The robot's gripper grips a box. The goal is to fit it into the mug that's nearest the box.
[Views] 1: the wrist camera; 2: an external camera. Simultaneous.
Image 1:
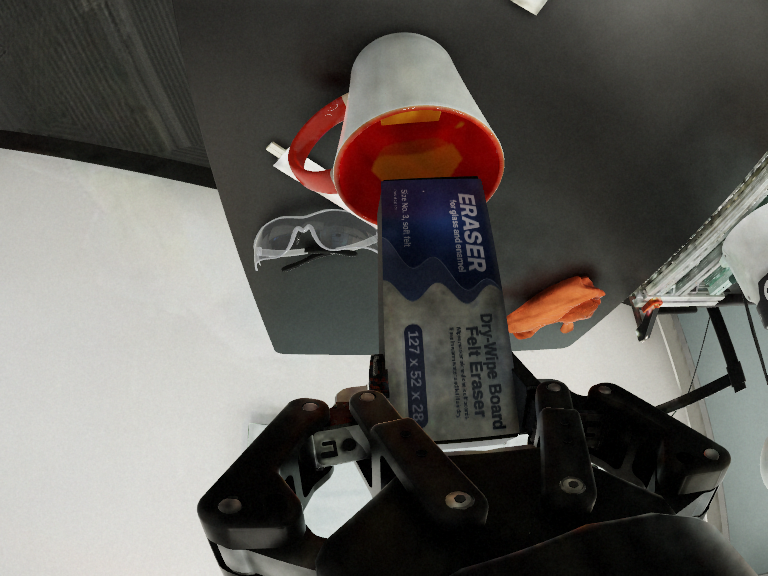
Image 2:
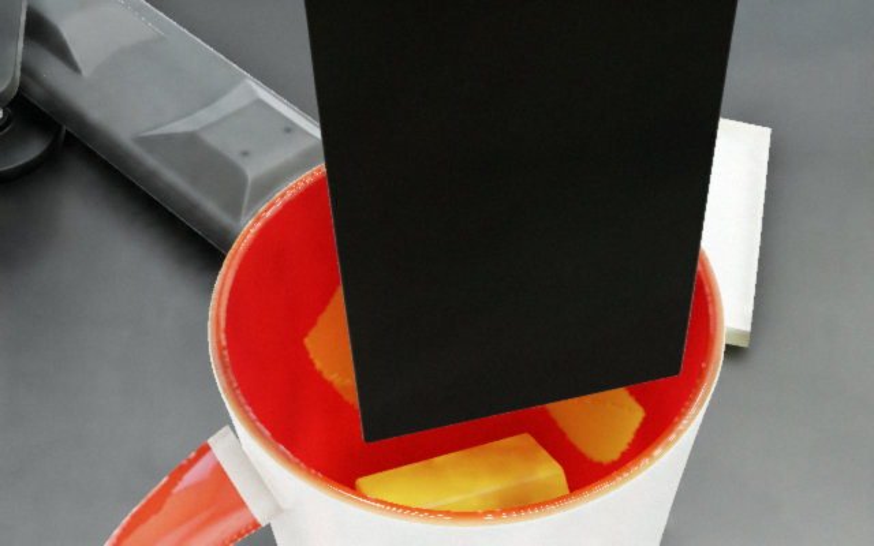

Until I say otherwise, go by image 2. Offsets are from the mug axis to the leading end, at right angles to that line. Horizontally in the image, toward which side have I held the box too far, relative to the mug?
The right.
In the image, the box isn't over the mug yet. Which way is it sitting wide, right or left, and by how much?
Right, 6.2 mm
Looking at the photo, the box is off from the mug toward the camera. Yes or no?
Yes
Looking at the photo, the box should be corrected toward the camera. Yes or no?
No
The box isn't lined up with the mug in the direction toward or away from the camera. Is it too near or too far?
Too near
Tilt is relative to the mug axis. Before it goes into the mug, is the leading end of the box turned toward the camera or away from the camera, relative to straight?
away
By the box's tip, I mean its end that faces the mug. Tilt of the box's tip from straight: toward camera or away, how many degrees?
Away, 2°
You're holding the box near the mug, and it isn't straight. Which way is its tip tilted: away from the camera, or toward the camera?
away
